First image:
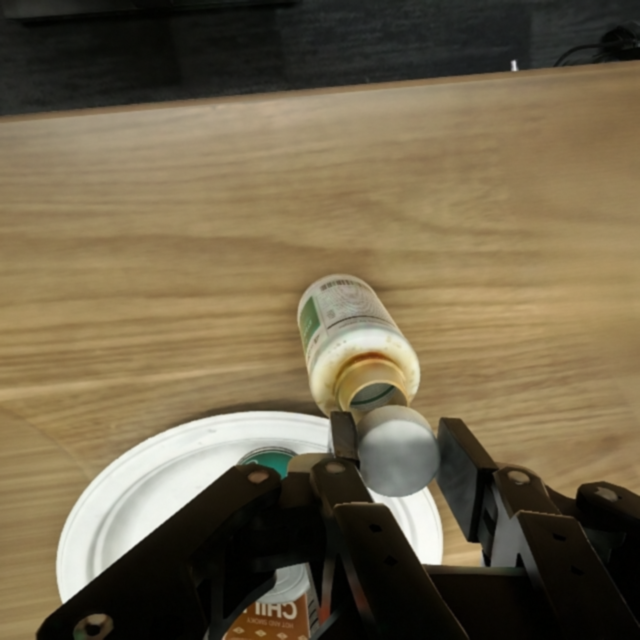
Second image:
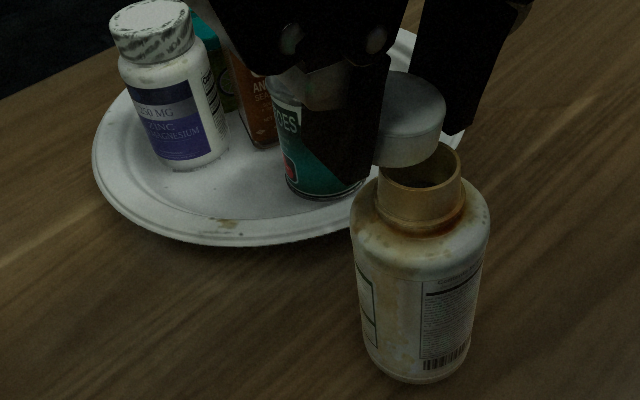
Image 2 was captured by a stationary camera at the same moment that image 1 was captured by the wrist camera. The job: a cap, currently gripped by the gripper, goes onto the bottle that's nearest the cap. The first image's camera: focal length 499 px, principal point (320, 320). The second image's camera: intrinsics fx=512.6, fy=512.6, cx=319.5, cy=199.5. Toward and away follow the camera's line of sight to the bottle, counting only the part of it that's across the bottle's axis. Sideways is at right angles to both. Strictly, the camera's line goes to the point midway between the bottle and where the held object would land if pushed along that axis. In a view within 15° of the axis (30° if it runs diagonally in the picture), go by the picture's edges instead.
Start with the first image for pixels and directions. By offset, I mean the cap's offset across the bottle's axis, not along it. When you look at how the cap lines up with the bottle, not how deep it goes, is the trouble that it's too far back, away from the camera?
Yes
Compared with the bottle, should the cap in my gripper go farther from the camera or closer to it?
It should go closer to the camera.
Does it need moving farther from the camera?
No.
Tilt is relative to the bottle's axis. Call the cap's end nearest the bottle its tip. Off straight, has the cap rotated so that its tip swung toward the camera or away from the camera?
Away from the camera
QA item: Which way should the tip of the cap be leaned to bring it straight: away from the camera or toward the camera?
The tip should be leaned 10° toward the camera.
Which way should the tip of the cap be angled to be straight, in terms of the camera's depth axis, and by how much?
Toward the camera, 10°
